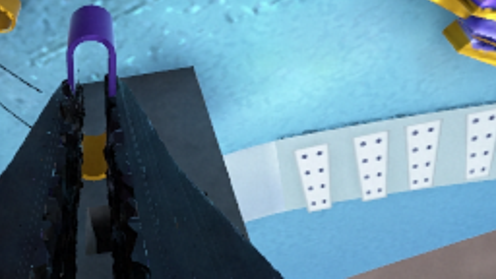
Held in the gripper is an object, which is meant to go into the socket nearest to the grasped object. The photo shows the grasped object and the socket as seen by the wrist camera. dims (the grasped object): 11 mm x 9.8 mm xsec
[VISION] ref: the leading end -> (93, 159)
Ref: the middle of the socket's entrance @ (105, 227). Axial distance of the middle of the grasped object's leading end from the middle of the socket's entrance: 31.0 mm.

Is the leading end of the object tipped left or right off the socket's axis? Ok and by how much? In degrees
left, 10°
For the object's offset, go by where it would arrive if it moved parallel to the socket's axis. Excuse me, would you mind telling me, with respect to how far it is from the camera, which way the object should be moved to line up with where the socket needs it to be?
Farther from the camera
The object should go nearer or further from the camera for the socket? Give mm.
Further, 3.7 mm.
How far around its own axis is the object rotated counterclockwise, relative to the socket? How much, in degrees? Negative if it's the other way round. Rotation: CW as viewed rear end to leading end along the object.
0
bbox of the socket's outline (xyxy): [85, 202, 126, 255]
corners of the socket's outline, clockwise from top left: (86, 208), (123, 202), (126, 249), (85, 255)
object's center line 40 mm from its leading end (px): (91, 19)
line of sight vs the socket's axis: 32°
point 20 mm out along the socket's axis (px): (90, 179)
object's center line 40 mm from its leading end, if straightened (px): (54, 23)
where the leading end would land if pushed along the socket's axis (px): (116, 238)
